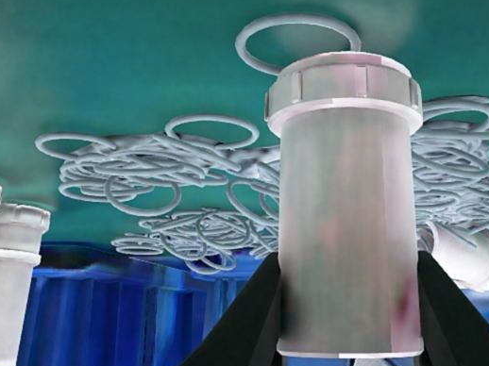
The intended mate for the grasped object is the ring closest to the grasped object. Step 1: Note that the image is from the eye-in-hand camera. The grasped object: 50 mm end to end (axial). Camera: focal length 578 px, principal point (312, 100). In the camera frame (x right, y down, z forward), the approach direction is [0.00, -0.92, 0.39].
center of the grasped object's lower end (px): (343, 78)
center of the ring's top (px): (297, 51)
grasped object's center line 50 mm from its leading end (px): (349, 351)
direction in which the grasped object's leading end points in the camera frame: [0.00, -0.94, 0.35]
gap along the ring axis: 3.3 mm
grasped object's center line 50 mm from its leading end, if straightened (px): (350, 351)
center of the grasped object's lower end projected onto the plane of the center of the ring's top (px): (343, 64)
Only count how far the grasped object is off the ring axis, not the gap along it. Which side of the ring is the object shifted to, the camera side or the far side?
The far side, 5.5 mm.
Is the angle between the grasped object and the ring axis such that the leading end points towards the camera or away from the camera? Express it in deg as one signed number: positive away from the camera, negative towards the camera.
-2
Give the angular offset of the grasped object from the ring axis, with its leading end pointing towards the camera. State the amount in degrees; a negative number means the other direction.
+2
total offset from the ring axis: 10.5 mm
